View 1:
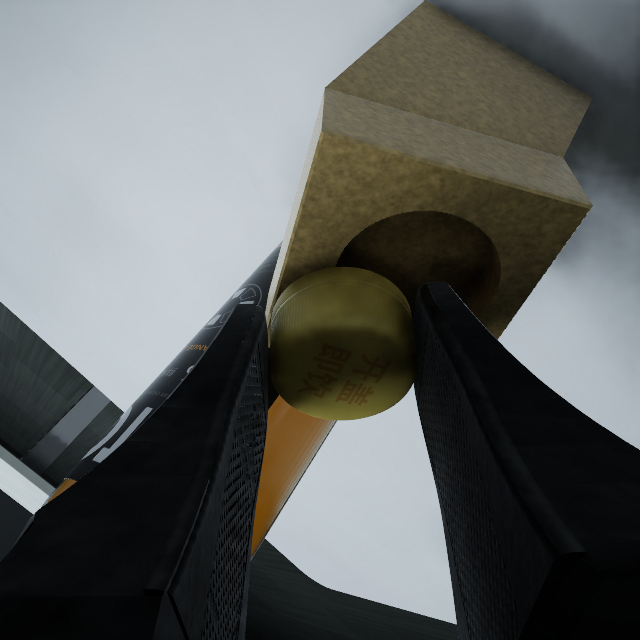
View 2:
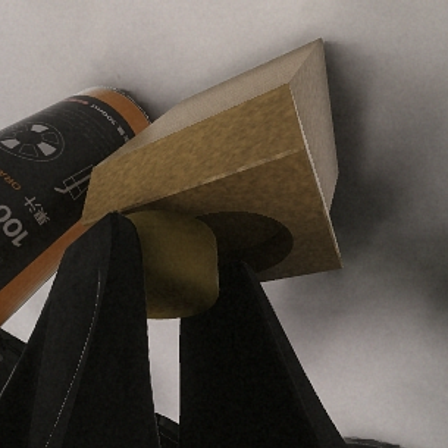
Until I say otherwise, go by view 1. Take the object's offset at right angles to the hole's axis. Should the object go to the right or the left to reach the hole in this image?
The right
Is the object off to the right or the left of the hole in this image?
The left
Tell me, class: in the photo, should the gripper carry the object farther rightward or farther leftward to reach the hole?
It should carry it farther rightward.
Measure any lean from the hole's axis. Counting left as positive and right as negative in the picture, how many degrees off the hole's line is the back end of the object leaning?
-2.5°
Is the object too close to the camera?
No.
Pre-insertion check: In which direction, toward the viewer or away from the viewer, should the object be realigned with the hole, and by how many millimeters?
Toward the viewer, 9 mm
